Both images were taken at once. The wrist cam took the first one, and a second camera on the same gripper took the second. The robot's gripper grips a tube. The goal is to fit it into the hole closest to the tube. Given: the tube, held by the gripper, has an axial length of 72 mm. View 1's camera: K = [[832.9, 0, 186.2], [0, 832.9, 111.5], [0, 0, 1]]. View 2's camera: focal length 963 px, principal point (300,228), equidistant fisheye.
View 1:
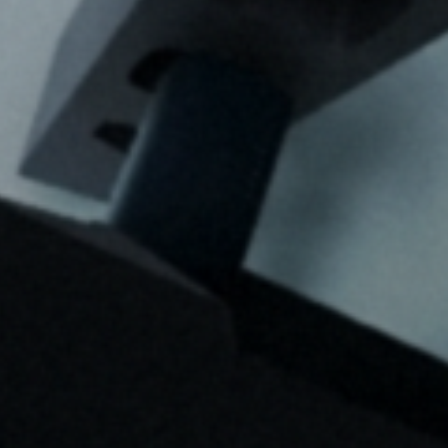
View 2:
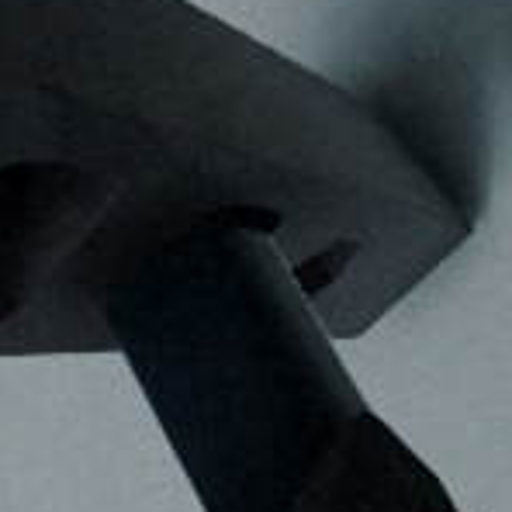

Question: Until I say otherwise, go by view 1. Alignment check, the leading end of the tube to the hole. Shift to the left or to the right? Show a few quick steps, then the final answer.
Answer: Leading end at (229,89), hole at (203,85)
Gap along the axis ≈ 3.2 mm
Pushed straight in, it lands at (232,73)
Its miss has a component of 25.8 px to the right
Scale that way ≈ 5.76 px/mm
Offset = 25.8 / 5.76 = 4.5 mm
So: left

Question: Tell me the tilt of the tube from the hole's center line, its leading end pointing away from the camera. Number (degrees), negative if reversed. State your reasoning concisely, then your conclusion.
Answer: If it were straight, the tube would be seen about 66° from end-on
It's seen about 63° from end-on
Its rear end leans 66 - 63 = 3° nearer to the camera, so its leading end points further from the camera
So: 3

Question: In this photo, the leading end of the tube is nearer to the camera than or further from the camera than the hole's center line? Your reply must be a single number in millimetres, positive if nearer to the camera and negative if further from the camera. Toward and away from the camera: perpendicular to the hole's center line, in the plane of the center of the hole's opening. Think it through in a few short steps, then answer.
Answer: View 1: leading end at (229,89), hole at (203,85)
View 2: leading end at (183,273), hole at (195,268)
Let g be the gap along the axis, d the offset away from view 1's camera, and s the offset to the right in view 1
s ≈ 4.5 mm
In view 1 it looks -0.4 mm out along the axis: 0.92 g + 0.4 d - 0.01 s = -0.4
In view 2 it looks -1.7 mm across the axis (right is positive): 0.63 d + 0.78 s = -1.7
Solving: g = 3.2 mm, d = -8.3 mm
So: 8.3

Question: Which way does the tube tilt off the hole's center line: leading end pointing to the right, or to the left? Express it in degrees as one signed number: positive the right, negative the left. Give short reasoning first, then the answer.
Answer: Leading end at (229,89)
30 mm back along its center line: (168,253)
If it were straight, that would be at (189,263)
The difference has a component of 22.4 px to the left
At about 6.52 px/mm, that's 22.4 / 6.52 = 3.4 mm
Its rear end leans asin(3.4 / 30) = 7° that way, so its leading end points to the right
So: 7

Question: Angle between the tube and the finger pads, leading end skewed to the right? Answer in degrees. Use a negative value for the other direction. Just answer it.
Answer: 0
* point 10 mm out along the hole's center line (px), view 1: (190,137)
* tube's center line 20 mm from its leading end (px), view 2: (256,407)
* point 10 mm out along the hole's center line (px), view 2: (236,323)
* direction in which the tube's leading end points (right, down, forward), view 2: [-0.48, -0.81, 0.33]
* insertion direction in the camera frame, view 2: [-0.59, -0.73, 0.33]
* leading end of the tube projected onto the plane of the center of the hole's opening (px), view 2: (170,255)
